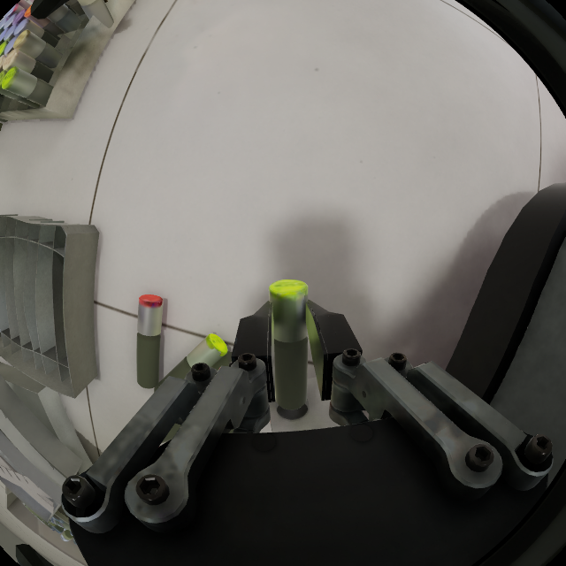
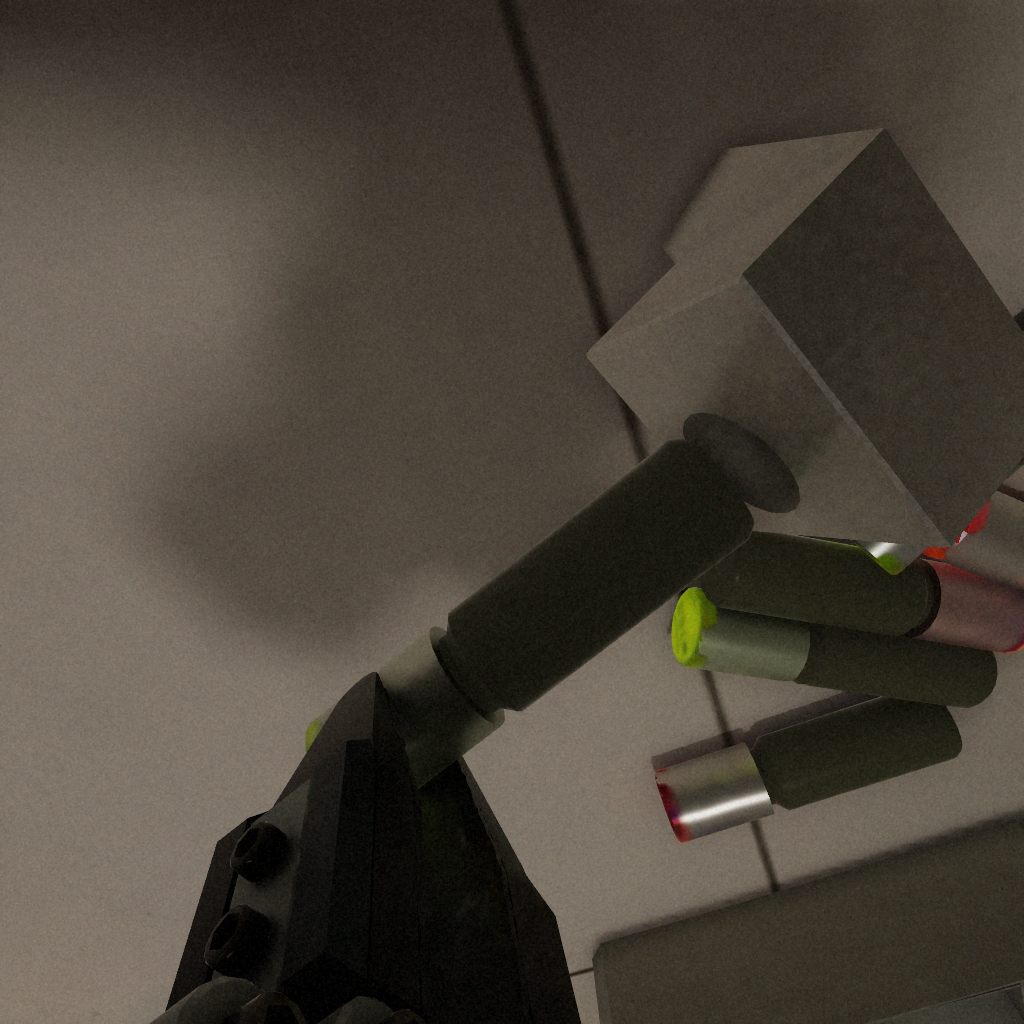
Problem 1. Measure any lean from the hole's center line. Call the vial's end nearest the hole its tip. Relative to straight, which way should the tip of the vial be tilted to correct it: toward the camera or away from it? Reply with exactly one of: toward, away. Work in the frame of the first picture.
away
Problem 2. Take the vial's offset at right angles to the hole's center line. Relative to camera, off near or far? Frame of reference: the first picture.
Far
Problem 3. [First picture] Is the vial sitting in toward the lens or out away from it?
out
